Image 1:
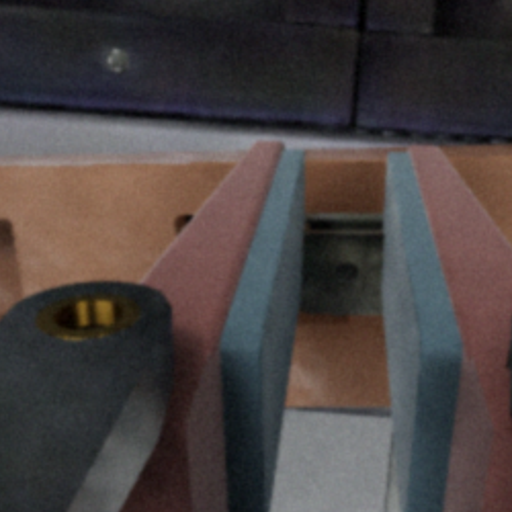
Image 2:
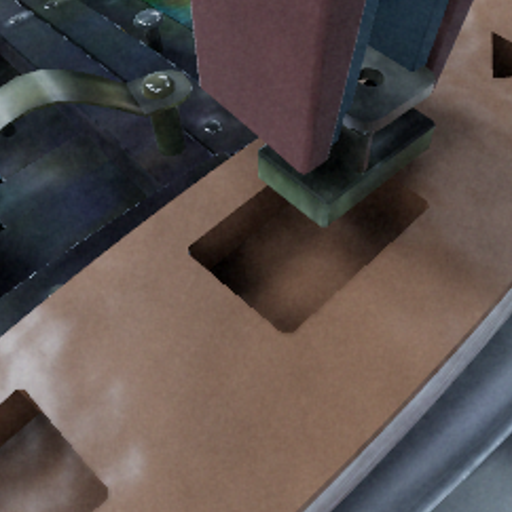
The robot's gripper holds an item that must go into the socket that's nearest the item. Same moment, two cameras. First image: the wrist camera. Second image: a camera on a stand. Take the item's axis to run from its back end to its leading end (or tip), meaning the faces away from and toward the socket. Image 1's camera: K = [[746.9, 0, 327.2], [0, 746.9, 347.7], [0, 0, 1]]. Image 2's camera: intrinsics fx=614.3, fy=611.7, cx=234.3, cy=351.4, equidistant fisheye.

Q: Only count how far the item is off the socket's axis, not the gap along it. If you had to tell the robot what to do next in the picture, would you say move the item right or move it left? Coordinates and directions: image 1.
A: I'd say move it left.
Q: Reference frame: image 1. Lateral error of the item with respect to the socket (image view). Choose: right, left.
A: Right
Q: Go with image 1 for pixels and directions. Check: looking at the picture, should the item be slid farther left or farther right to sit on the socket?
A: Farther left
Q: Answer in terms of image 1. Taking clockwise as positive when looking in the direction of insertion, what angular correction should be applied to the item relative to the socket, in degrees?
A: -2°
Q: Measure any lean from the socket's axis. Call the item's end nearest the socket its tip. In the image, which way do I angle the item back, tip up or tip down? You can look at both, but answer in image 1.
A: Tip down
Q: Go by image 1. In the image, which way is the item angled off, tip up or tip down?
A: Tip up
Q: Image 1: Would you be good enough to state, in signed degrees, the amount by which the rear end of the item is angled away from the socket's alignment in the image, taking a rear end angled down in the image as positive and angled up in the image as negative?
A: +3°
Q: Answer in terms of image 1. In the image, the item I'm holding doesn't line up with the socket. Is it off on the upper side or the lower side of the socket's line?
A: upper
